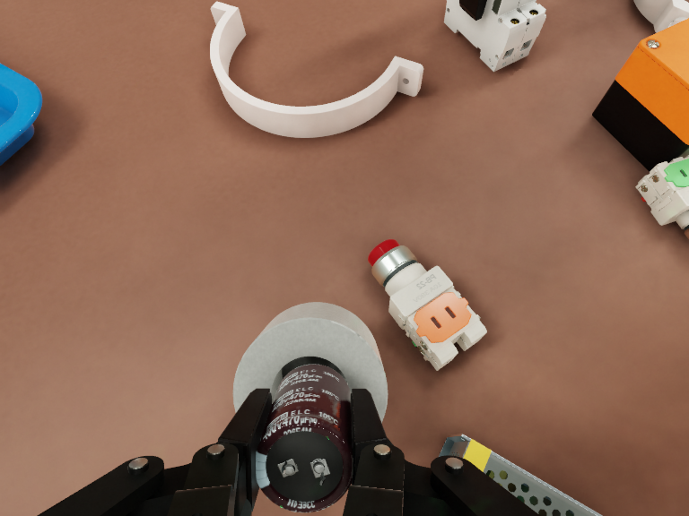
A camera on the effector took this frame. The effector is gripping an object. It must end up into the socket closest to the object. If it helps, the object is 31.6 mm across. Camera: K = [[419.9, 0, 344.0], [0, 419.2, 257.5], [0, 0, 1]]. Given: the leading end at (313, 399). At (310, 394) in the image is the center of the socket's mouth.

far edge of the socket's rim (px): (302, 431)
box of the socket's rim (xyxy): [271, 356, 349, 432]
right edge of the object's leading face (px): (350, 405)
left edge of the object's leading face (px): (276, 392)
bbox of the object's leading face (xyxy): [276, 363, 351, 434]
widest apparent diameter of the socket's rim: 78 px
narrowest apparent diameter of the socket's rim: 76 px
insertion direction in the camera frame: [0.00, -0.06, 1.00]
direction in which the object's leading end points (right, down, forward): [-0.01, -0.13, 0.99]
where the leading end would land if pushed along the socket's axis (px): (314, 393)

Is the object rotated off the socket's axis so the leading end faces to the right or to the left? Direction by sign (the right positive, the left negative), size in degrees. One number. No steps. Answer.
-1

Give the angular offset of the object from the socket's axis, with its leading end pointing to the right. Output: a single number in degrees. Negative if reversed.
-1

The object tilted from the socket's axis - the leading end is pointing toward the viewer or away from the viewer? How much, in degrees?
4° toward

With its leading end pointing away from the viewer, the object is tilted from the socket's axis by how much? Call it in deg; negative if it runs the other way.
-4

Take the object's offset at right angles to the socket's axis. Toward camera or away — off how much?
0.7 mm toward the camera.
